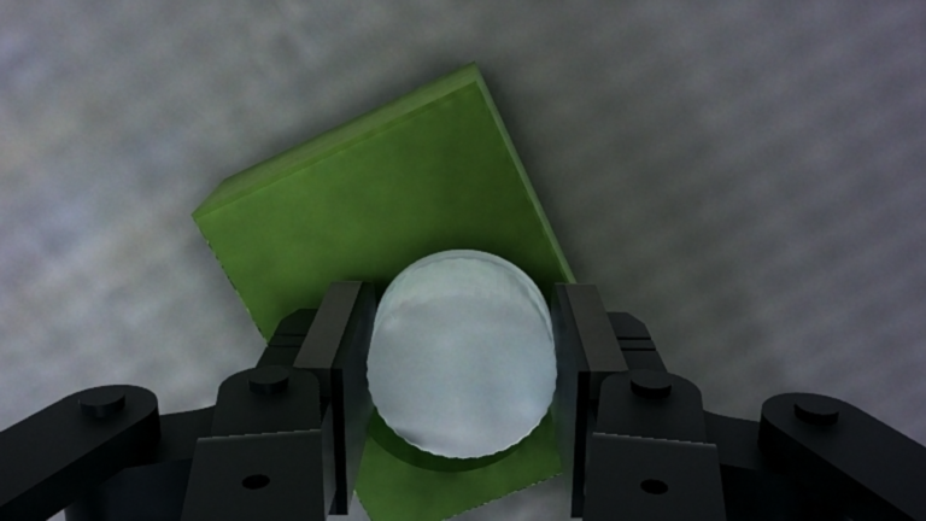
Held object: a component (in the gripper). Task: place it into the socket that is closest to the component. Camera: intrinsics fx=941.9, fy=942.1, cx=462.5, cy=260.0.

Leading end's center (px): (462, 334)
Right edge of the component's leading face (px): (553, 336)
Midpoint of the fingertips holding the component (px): (462, 351)
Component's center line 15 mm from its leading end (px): (460, 374)
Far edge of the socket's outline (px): (448, 472)
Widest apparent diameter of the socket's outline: 202 px
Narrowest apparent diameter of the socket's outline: 183 px
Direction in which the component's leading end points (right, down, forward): [0.03, -0.35, 0.94]
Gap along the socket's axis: 2 mm
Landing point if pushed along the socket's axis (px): (462, 329)
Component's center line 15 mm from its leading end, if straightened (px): (462, 373)
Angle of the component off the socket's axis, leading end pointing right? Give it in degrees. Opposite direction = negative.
+1
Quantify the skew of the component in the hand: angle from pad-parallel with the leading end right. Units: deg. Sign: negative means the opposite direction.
+1
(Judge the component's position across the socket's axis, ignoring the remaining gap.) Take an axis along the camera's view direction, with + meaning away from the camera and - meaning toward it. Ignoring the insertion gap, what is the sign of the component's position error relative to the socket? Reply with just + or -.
-
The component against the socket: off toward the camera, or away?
toward the camera
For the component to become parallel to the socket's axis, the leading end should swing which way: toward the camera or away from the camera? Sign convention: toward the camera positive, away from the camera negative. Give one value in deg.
-1
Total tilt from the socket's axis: 2°
